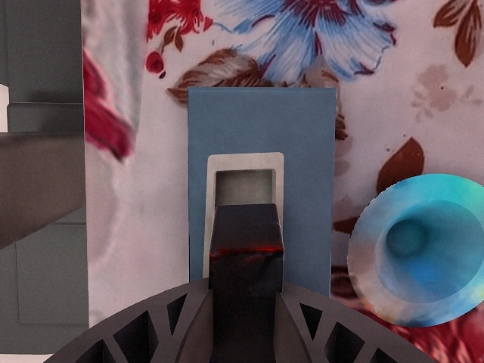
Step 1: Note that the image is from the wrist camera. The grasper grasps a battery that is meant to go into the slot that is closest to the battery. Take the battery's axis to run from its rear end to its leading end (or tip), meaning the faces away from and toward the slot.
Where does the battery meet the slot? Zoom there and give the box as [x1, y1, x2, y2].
[110, 60, 410, 360]
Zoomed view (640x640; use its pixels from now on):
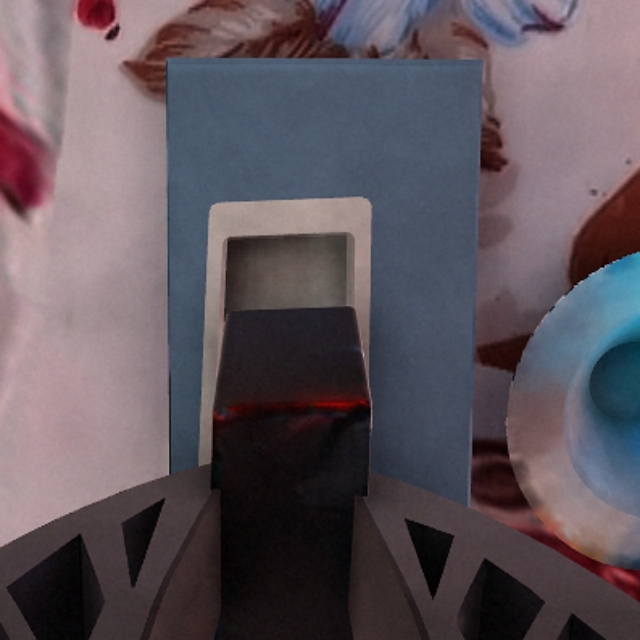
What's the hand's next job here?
Tilt the battery's rear end 14° to the near side, pivoting on its leading end. Move the battery 6.1 mm to the near side. Then slide it straight in.
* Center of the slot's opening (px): [281, 388]
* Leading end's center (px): [283, 449]
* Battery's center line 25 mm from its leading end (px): [283, 568]
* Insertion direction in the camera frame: [-0.01, -0.12, 0.99]
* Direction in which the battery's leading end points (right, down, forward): [0.00, -0.35, 0.93]
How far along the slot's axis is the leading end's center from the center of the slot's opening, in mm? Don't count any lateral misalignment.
Hard to tell from nearly end-on: roughly 5 to 21 mm. A side view would help.
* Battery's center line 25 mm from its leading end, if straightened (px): [285, 519]
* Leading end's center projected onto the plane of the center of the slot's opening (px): [282, 429]
